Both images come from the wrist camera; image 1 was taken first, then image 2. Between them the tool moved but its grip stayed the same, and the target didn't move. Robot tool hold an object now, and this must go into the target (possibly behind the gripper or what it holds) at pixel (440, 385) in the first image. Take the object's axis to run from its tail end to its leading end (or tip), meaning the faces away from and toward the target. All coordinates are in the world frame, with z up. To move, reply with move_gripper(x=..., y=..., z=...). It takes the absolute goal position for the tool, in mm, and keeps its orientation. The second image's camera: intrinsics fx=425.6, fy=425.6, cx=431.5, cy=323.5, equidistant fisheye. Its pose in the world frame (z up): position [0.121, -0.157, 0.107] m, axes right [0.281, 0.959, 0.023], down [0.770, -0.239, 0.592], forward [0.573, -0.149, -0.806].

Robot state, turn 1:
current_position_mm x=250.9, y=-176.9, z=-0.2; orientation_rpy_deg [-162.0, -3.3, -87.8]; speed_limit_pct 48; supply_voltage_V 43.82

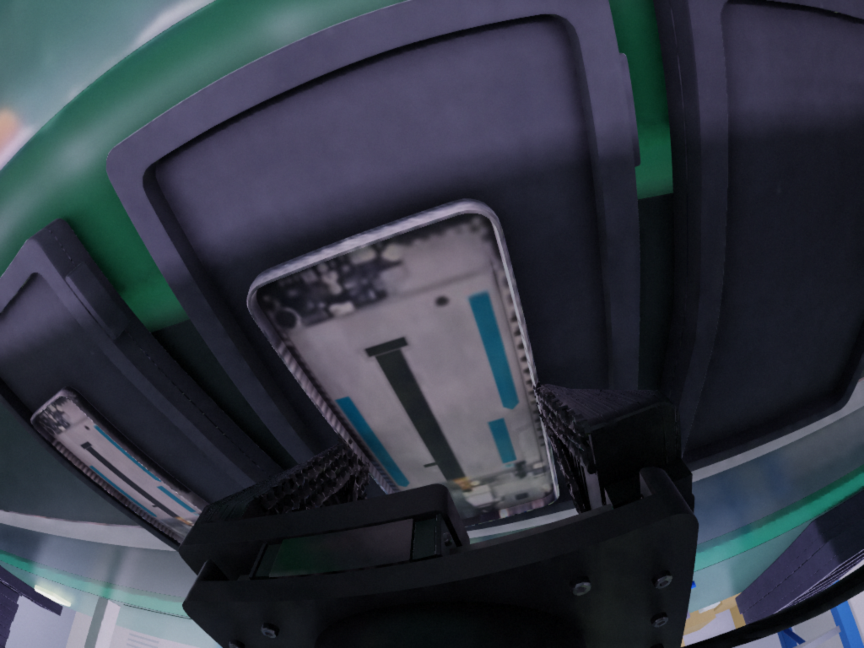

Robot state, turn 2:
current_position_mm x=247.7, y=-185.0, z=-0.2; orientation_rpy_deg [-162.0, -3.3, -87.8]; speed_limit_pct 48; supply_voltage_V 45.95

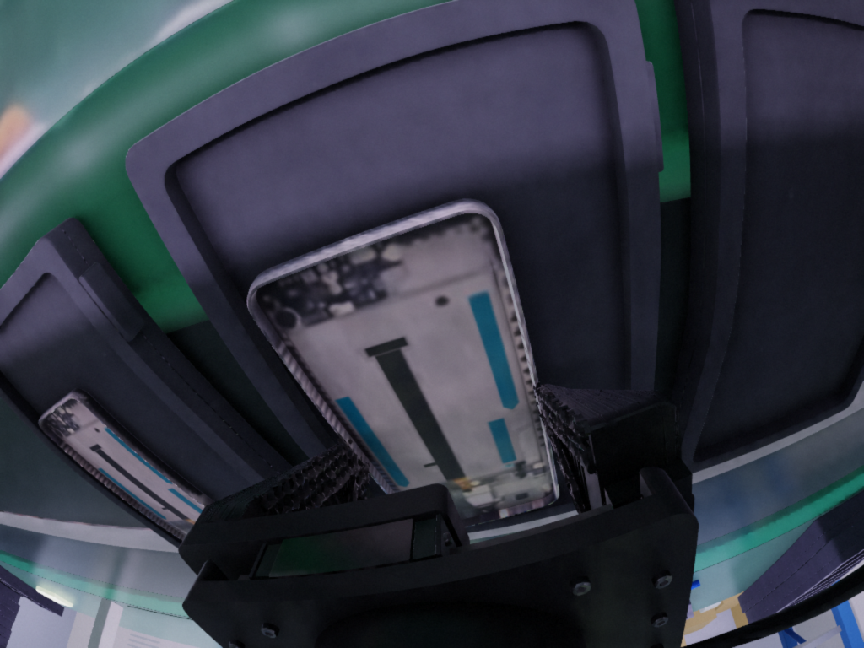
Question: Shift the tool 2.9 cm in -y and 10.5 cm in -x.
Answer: move_gripper(x=142.7, y=-214.0, z=-0.2)
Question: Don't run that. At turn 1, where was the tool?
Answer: x=250.9, y=-176.9, z=-0.2
